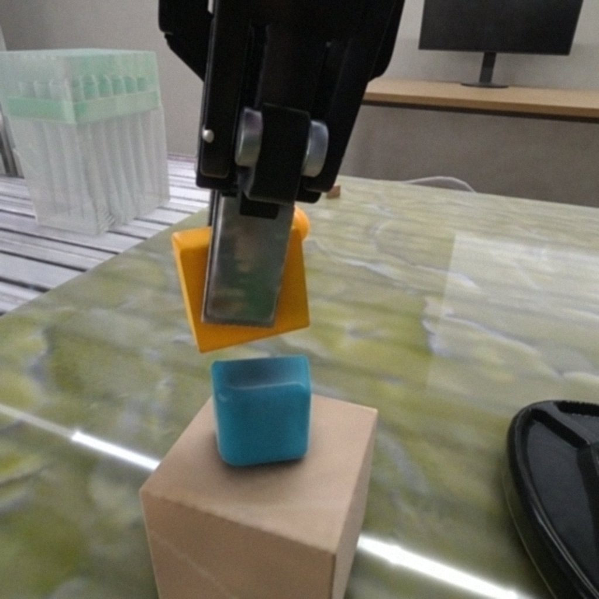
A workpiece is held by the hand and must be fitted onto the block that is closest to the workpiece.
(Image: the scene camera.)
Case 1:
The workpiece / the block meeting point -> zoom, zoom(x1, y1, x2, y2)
zoom(100, 230, 330, 460)
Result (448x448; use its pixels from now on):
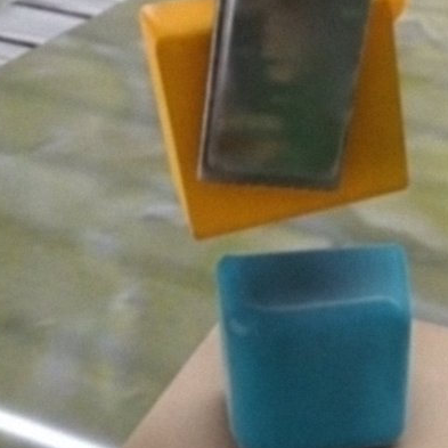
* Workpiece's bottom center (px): (290, 193)
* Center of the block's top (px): (316, 278)
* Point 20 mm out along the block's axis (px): (315, 167)
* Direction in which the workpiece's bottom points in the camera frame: [0.10, 0.91, 0.40]
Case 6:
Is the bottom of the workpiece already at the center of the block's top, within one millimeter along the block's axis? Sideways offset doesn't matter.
No
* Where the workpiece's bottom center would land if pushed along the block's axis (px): (291, 250)
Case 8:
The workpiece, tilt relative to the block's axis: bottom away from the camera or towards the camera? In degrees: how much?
Towards, 6°
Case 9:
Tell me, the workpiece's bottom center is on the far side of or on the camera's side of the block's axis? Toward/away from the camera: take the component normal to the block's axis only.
Far side
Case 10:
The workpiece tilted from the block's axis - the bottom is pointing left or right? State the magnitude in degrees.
Right, 7°
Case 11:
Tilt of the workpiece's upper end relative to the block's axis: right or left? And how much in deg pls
Left, 7°
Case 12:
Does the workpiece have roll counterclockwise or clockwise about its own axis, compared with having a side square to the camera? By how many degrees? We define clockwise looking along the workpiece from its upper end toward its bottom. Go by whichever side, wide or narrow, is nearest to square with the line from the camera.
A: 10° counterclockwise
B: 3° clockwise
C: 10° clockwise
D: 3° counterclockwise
A
